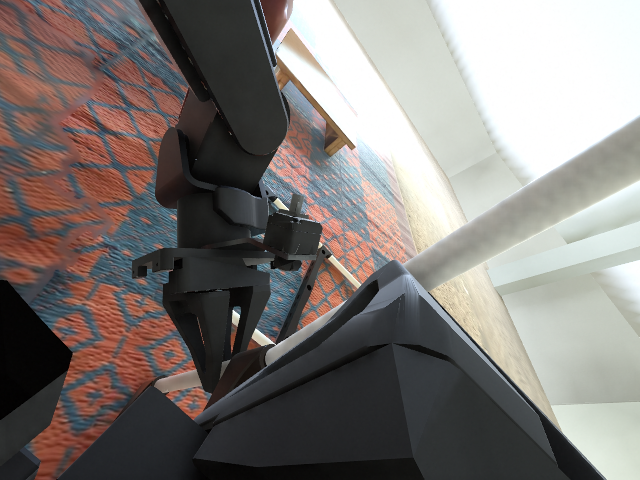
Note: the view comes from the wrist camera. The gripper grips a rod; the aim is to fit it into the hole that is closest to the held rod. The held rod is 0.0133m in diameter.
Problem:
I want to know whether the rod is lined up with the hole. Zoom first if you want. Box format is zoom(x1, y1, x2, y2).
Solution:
zoom(230, 300, 330, 400)
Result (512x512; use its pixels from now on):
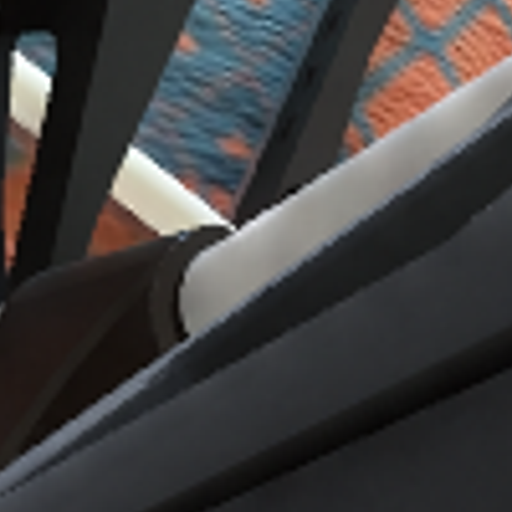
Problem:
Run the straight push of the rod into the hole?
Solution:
Not yet. Tilt the rod's tail end 8.8° toward the bottom of the picture and 6.6° further from the camera, pivoting on its leading end. Then slide it straight in.
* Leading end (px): [229, 302]
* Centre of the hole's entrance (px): [216, 307]
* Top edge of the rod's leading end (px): [217, 246]
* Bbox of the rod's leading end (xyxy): [180, 246, 277, 363]
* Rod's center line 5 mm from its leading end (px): [250, 290]
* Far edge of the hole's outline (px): [259, 297]
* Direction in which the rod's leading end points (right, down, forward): [-0.61, 0.56, 0.56]
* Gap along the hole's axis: 3 mm
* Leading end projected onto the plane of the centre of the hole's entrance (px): [215, 306]
